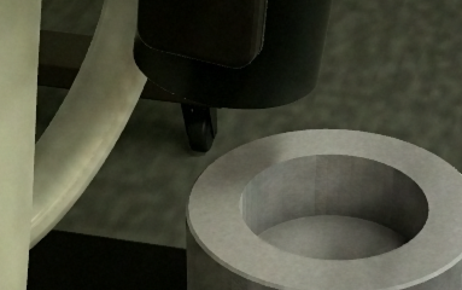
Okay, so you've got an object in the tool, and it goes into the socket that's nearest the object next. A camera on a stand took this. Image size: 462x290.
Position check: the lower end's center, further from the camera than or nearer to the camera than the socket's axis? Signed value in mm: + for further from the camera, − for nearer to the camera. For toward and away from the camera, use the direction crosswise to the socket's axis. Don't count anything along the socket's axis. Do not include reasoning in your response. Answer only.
11
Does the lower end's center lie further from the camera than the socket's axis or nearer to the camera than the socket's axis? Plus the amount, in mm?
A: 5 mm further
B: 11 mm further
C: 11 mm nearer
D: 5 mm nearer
B
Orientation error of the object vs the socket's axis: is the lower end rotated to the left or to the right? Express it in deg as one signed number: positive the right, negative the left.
-7.6
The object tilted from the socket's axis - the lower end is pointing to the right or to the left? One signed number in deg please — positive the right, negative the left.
-7.6
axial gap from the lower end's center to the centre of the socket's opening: 25 mm
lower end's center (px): [226, 63]
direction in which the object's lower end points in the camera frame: [-0.17, 0.84, 0.52]
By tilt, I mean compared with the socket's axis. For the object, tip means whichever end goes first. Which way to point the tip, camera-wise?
Away from the camera.
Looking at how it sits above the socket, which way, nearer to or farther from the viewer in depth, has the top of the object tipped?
Away from the viewer
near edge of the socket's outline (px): [336, 260]
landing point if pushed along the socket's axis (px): [227, 172]
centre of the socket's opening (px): [334, 204]
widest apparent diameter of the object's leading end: 188 px
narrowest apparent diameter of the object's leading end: 86 px
